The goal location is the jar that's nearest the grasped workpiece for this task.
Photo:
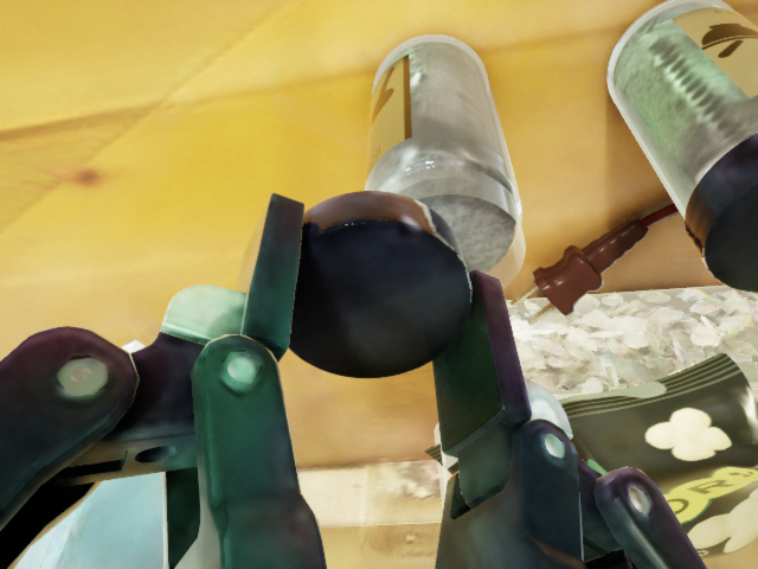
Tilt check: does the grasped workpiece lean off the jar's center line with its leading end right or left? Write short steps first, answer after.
Leading end at (369, 275)
10 mm back along its center line: (370, 301)
If it were straight, that would be at (367, 306)
The difference has a component of 3.7 px right
At about 4.47 px/mm, that's 3.7 / 4.47 = 0.8 mm
Its tail end leans asin(0.8 / 10) = 5° that way, so its leading end points left
Answer: Left

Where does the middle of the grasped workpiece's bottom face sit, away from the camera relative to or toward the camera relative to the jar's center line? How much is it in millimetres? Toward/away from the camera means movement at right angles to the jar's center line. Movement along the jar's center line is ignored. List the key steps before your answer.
Leading end at (369, 275), jar at (443, 236)
Gap along the axis ≈ 16.1 mm
Pushed straight on, it lands at (371, 230)
Its miss has a component of 7.6 px toward the camera
Scale that way ≈ 2.94 px/mm
Offset = 7.6 / 2.94 = 2.6 mm
Answer: Toward, 2.6 mm

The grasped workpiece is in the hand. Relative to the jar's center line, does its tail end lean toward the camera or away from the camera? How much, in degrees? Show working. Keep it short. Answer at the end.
If it were straight, the grasped workpiece would be seen about 45° from end-on
It's seen about 36° from end-on
Its tail end leans 45 - 36 = 9° toward the camera, so its leading end points away from the camera
Answer: Toward, 9 degrees
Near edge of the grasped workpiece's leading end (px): (361, 190)
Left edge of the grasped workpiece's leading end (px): (275, 281)
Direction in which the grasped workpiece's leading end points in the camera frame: [-0.05, -0.60, 0.80]
